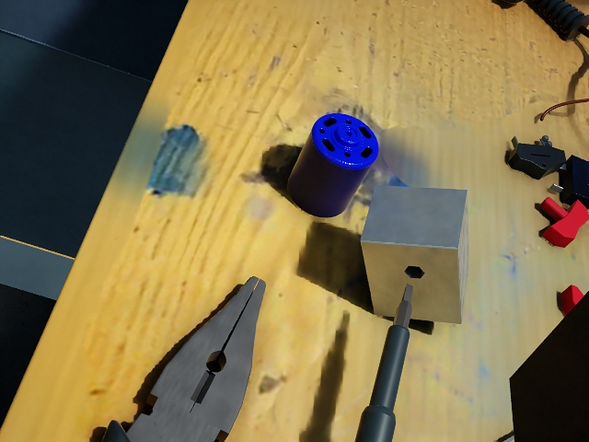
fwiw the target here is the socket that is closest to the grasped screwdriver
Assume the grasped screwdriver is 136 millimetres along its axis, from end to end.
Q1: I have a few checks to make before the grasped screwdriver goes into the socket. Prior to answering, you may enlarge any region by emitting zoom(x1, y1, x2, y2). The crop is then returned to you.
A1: zoom(360, 220, 500, 360)
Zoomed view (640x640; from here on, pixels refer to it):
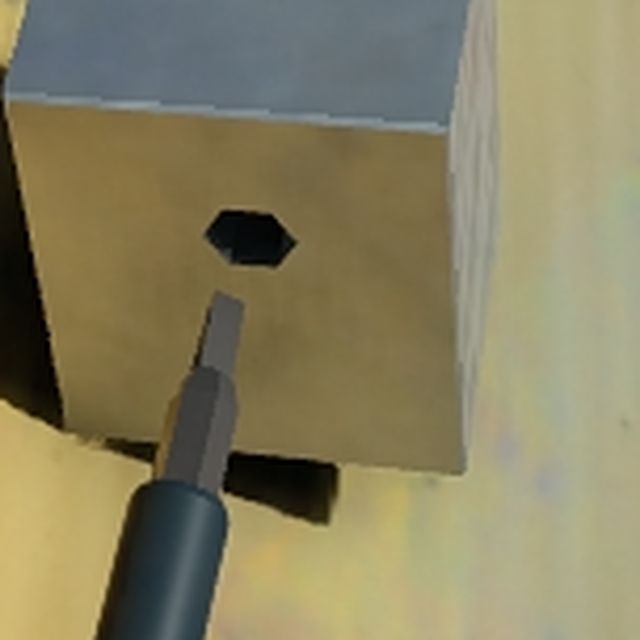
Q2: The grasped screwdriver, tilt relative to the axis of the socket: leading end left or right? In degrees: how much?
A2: 1.3° right
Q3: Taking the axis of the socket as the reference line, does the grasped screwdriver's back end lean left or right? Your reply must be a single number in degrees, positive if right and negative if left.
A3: -1.3
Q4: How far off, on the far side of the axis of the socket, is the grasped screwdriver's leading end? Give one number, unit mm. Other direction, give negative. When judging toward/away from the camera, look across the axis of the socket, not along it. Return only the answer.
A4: -0.4
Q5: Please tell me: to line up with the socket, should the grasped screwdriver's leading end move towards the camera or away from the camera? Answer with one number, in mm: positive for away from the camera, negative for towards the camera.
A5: 0.4
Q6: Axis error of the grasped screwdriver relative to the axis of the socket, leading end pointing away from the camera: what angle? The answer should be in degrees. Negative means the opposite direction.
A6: -4.2
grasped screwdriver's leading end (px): (229, 297)
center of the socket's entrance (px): (249, 238)
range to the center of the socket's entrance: 24.4 cm
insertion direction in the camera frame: [0.26, -0.73, 0.63]
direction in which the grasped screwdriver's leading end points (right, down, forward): [0.29, -0.77, 0.57]
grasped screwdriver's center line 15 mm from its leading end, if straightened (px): (194, 465)
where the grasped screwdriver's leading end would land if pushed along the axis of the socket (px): (242, 233)
